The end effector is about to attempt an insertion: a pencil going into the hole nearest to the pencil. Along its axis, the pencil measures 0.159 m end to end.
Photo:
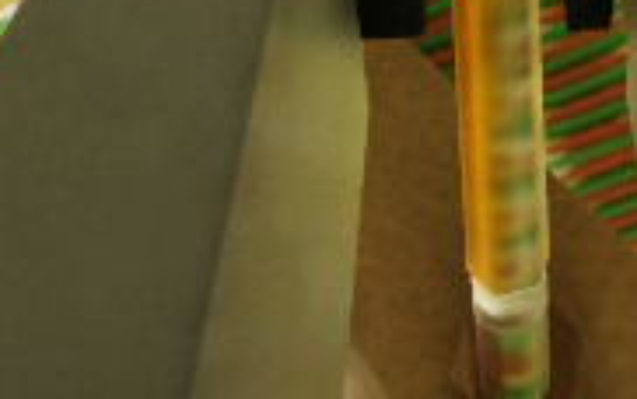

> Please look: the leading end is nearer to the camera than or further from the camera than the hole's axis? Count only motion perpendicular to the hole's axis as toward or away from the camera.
nearer

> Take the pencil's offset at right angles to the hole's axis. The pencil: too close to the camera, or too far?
Too close

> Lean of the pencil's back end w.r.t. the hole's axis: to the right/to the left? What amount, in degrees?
0 degrees

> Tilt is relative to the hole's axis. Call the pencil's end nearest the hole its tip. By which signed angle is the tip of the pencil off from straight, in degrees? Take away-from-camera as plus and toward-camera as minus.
-3°

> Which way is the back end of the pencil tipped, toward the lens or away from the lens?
Away from the lens
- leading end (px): (514, 385)
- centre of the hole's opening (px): (517, 355)
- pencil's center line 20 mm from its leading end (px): (505, 204)
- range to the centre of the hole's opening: 12.6 cm
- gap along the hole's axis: 1.8 mm
